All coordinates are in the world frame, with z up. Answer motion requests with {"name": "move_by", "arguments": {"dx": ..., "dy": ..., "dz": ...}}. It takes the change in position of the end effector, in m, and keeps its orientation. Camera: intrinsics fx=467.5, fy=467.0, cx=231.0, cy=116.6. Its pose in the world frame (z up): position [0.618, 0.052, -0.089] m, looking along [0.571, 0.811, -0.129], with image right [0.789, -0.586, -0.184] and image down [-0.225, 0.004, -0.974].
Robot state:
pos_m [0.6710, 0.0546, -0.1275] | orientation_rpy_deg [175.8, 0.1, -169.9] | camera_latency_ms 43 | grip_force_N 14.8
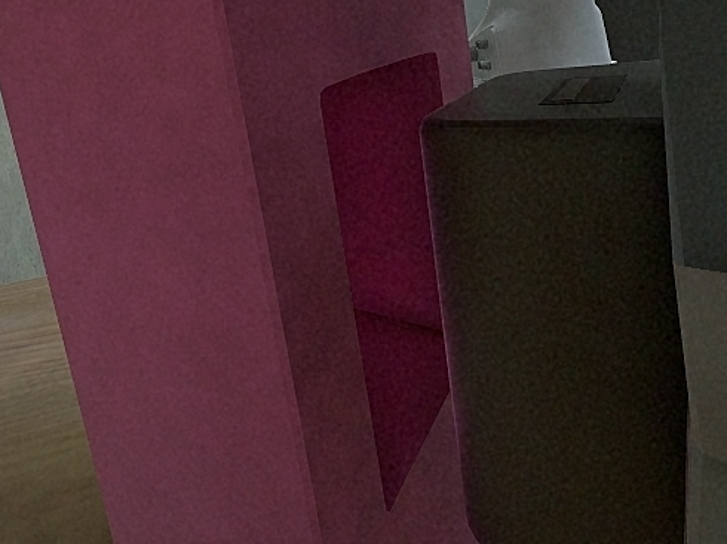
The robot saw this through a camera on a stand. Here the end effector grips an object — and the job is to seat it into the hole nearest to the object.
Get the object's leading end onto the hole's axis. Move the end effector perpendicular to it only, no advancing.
{"name": "move_by", "arguments": {"dx": 0.0009, "dy": 0.0002, "dz": 0.0022}}
